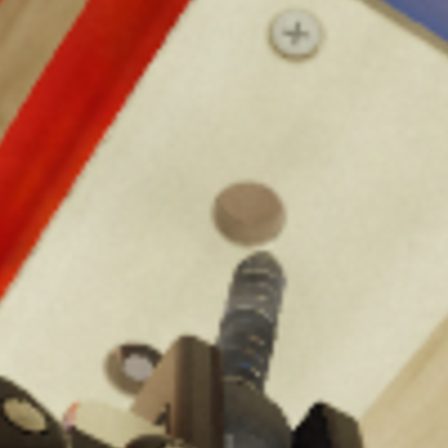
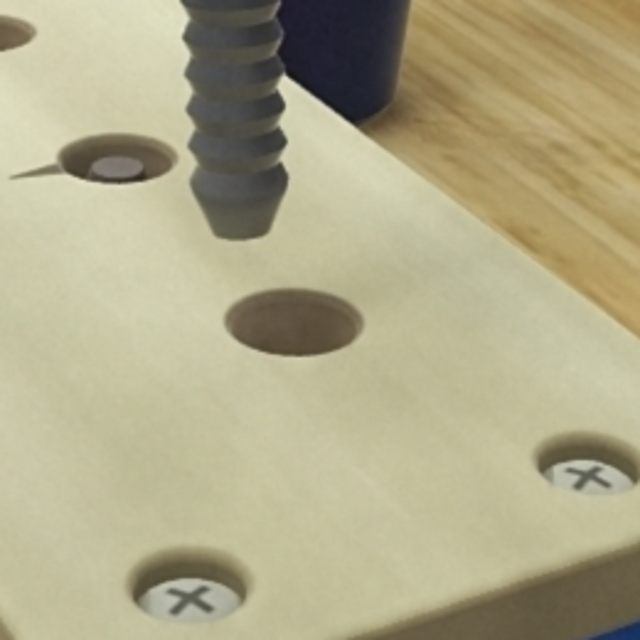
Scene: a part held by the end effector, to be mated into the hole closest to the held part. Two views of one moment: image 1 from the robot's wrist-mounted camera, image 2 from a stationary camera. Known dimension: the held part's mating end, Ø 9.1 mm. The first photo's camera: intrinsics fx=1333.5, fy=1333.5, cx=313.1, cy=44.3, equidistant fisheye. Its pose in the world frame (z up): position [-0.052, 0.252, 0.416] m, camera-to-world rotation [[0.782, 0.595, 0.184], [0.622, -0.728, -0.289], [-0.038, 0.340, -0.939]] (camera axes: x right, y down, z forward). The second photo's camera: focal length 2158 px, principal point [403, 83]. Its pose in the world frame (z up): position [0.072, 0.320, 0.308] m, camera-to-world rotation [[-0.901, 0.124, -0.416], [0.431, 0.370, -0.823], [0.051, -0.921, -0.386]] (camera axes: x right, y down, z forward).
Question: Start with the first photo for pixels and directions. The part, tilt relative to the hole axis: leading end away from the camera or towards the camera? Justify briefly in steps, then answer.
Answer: Leading end at [262, 263]
30 mm back along its center line: [236, 378]
If it were straight, that would be at [248, 361]
The difference has a component of 19.5 px away from the camera
At about 5.44 px/mm, that's 19.5 / 5.44 = 3.6 mm
Its tail end leans asin(3.6 / 30) = 7° that way, so its leading end points towards the camera
=> towards
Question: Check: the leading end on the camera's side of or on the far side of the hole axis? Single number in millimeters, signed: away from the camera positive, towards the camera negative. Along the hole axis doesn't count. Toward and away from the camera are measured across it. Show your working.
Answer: The first photo: leading end at [262, 263], hole at [248, 215]
The second photo: leading end at [241, 229], hole at [294, 320]
Let g be the gap along the axis, d the offset away from the first photo's camera, and s the offset to the right in the first photo
s ≈ 3.8 mm
In the first photo it looks 7.7 mm out along the axis: 0.46 g + 0.89 d - 0.02 s = 7.7
In the second photo it looks 8.1 mm out along the axis: 0.87 g + 0.29 d - 0.39 s = 8.1
Solving: g = 9.8 mm, d = 3.7 mm
=> 3.7
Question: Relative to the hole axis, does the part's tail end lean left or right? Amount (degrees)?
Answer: 2° left
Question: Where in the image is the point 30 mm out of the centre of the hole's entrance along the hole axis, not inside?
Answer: [232, 303]
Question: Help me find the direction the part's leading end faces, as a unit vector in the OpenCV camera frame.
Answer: [0.10, -0.44, 0.89]
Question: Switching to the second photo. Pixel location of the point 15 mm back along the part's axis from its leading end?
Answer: [234, 73]
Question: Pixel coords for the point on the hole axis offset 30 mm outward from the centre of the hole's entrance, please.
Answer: [304, 24]
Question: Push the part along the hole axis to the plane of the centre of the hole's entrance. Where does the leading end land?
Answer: [239, 323]
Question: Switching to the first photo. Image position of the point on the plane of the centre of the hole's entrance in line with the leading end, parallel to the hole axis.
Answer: [266, 236]
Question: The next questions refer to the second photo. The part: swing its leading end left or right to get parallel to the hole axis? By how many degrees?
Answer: 4° left
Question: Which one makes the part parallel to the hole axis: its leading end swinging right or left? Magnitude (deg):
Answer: 4° left
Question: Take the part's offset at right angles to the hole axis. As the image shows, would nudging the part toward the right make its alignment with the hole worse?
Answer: No
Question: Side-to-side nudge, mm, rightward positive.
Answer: 5.1 mm
